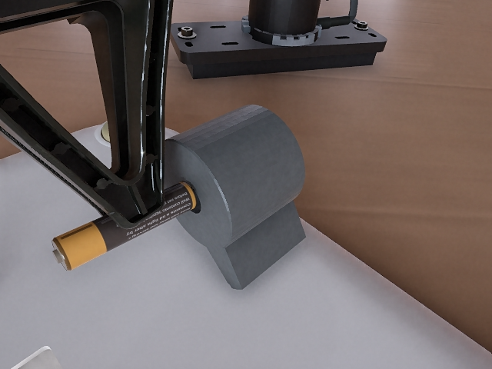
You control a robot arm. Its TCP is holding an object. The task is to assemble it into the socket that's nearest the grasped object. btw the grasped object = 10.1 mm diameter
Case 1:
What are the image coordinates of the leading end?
(189, 194)
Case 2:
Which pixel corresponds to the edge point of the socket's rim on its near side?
(196, 193)
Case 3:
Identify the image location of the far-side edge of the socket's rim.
(182, 201)
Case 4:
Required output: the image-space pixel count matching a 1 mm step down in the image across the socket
2.8
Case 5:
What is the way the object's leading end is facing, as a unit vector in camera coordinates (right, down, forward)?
[0.72, -0.37, 0.58]
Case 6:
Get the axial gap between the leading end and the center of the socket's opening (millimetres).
1.1 mm
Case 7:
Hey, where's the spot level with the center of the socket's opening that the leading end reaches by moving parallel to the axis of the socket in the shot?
(191, 192)
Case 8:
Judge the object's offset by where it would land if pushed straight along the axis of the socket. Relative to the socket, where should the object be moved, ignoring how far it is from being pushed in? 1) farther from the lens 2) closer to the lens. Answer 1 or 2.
1
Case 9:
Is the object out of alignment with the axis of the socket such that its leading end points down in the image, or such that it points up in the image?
down
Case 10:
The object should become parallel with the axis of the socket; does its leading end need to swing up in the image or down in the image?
up
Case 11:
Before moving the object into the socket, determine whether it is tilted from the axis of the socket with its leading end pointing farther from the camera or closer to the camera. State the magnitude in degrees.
farther, 2.0°
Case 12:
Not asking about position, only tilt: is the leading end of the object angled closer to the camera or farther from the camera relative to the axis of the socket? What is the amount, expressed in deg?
farther, 2.0°
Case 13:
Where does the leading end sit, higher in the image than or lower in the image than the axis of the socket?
higher
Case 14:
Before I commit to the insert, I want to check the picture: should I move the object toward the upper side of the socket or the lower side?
Move it toward the lower side in the picture.
